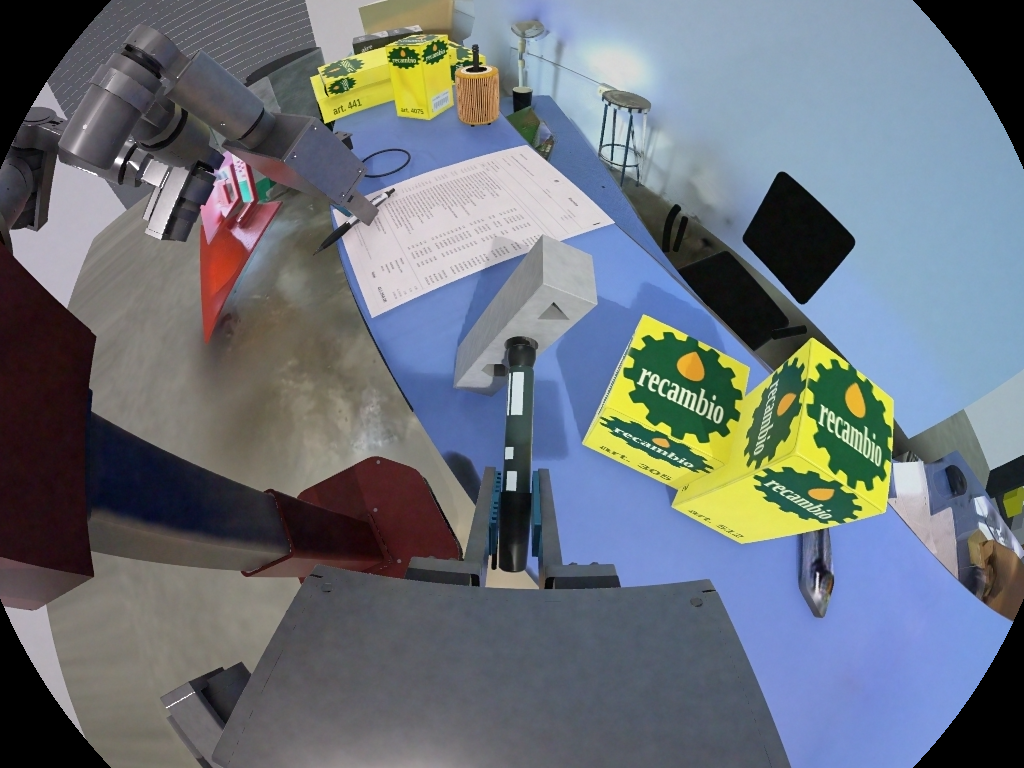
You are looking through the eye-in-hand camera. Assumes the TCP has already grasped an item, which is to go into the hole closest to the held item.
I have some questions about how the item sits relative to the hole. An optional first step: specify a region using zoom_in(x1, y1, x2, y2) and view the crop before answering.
zoom_in(410, 300, 580, 470)
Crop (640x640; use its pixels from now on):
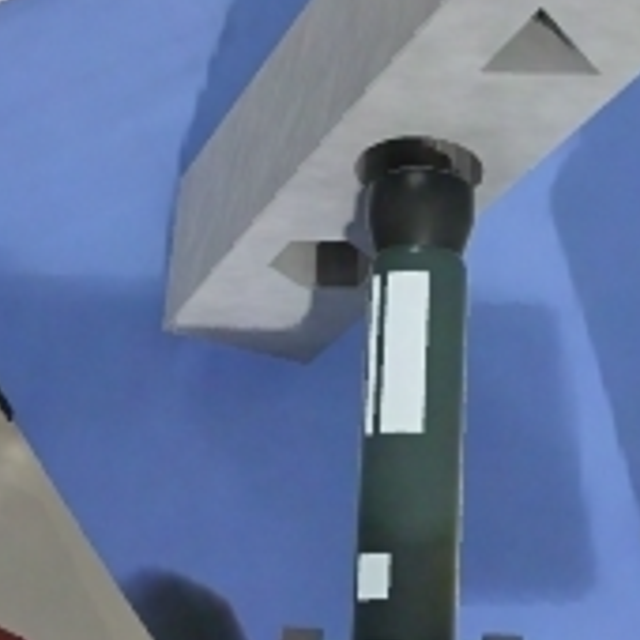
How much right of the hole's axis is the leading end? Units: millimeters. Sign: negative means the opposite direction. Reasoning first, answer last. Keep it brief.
Leading end at (422, 180), hole at (418, 171)
Gap along the axis ≈ 1.5 mm
Pushed straight in, it lands at (422, 172)
Its miss has a component of 3.7 px right
Scale that way ≈ 6.09 px/mm
Offset = 3.7 / 6.09 = 0.6 mm
So: 0.6
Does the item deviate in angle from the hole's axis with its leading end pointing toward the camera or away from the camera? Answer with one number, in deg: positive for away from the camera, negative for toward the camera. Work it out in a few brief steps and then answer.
Leading end at (422, 180)
50 mm back along its center line: (410, 482)
If it were straight, that would be at (412, 468)
The difference has a component of 18.5 px away from the camera
At about 2.2 px/mm, that's 18.5 / 2.2 = 8.4 mm
Its rear end leans asin(8.4 / 50) = 10° that way, so its leading end points toward the camera
So: -10
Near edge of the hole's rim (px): (419, 135)
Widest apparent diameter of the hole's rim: 129 px
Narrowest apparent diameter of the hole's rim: 67 px
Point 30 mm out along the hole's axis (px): (413, 337)
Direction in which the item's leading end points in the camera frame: [0.04, -0.96, 0.28]
